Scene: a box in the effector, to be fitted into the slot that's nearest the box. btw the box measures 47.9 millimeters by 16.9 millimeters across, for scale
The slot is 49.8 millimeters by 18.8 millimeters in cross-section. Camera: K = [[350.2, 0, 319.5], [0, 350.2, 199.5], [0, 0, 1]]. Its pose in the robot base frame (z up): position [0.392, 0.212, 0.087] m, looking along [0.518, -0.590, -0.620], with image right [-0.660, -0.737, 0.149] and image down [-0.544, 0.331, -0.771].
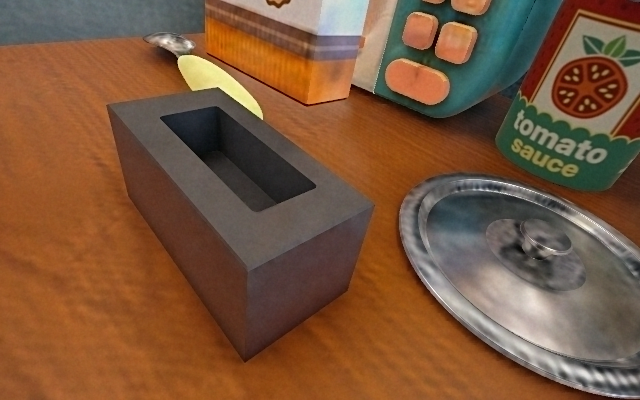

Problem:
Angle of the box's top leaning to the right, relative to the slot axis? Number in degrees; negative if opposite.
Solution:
2
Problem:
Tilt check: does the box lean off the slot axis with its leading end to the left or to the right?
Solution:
left
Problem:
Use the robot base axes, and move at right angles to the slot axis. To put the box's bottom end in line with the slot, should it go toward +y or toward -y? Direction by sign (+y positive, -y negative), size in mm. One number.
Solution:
21.1
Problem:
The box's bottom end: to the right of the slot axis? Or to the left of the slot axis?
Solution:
right
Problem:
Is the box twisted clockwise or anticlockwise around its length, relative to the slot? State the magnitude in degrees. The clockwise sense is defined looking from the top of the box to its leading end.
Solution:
anticlockwise, 3°
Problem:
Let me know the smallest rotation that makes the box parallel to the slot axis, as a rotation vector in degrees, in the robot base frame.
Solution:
[-4, -2, 0]
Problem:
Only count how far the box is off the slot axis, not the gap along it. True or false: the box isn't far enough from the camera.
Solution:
False
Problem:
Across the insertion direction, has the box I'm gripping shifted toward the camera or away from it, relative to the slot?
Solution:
It has shifted away from the camera.
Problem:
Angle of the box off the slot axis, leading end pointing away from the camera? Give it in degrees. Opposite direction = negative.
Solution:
-4
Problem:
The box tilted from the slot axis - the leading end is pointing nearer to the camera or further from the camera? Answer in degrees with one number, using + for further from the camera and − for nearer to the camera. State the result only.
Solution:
-4
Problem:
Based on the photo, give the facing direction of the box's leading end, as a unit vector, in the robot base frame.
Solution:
[-0.04, 0.06, -1.00]
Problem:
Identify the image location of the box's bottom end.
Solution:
(272, 76)
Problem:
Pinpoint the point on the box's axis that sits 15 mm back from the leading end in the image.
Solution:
(277, 21)
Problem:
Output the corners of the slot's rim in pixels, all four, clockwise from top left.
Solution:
(158, 116), (217, 105), (318, 186), (254, 213)
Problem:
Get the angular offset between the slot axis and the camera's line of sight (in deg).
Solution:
58°
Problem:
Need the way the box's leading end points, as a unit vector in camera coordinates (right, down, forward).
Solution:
[-0.17, 0.81, 0.56]
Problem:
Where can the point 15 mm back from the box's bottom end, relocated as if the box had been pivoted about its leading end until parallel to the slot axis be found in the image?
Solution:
(275, 22)
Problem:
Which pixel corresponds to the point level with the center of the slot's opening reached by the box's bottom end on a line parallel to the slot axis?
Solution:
(269, 114)
